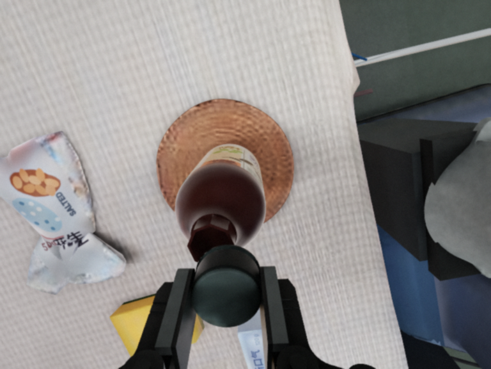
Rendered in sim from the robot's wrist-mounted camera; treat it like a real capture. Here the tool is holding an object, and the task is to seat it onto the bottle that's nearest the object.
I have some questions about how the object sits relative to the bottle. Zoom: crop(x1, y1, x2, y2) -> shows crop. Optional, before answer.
crop(170, 190, 330, 350)
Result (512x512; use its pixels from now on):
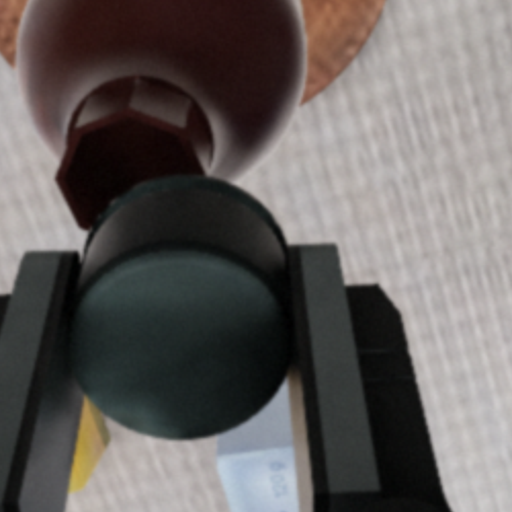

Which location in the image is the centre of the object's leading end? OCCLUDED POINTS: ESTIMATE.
[186, 268]

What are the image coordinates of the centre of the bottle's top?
[130, 178]

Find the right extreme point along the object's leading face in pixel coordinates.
[288, 285]

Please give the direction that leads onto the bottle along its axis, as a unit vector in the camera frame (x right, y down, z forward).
[0.01, -0.25, 0.97]

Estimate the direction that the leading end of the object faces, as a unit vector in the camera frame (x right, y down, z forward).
[-0.01, -0.27, 0.96]

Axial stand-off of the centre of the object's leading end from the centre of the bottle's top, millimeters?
14.3 mm

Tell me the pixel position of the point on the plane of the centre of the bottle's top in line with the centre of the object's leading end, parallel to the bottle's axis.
[192, 218]

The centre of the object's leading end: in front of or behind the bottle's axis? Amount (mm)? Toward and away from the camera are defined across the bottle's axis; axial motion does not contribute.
behind, 4.8 mm

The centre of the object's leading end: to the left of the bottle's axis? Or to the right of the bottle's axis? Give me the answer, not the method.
right

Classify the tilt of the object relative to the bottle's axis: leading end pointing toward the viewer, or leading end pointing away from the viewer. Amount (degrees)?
toward, 1 degree

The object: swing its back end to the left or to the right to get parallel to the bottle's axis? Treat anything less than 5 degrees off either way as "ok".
ok
